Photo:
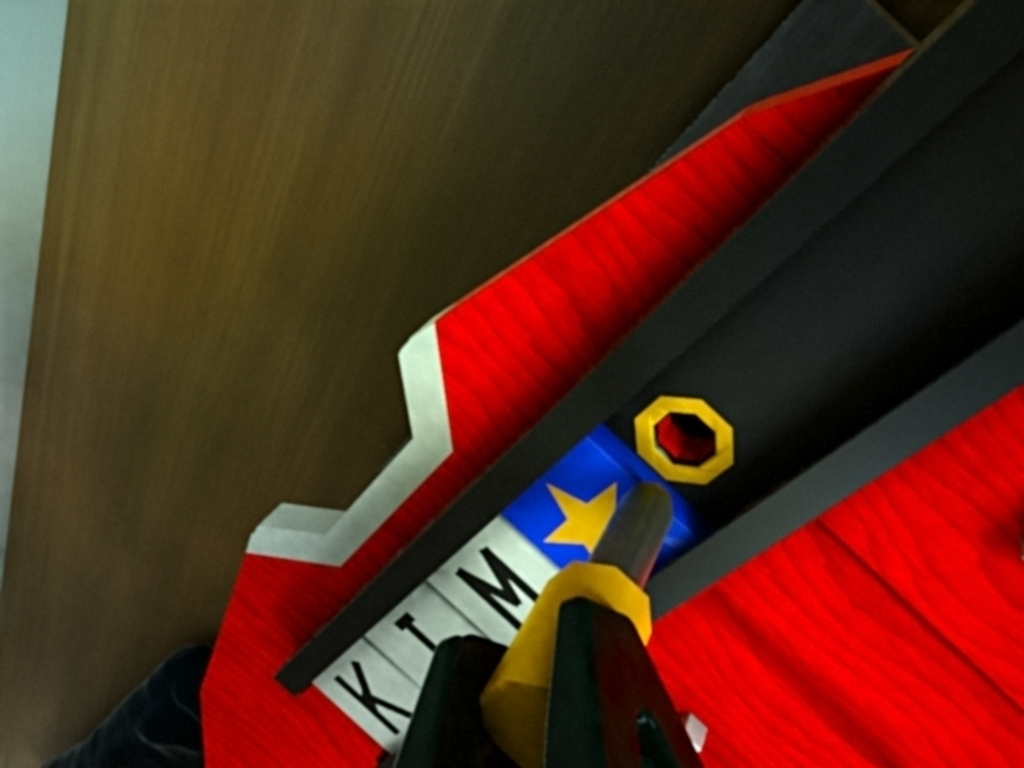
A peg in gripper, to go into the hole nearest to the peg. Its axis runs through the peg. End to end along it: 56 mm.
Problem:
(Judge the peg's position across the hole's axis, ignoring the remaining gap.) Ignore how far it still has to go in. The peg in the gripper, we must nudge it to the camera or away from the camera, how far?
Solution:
To the camera, 6.5 mm.
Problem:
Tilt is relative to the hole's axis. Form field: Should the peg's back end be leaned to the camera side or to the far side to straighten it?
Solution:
The back end should be leaned 1.5° to the far side.
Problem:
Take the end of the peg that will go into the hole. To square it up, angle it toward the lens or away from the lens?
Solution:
Toward the lens
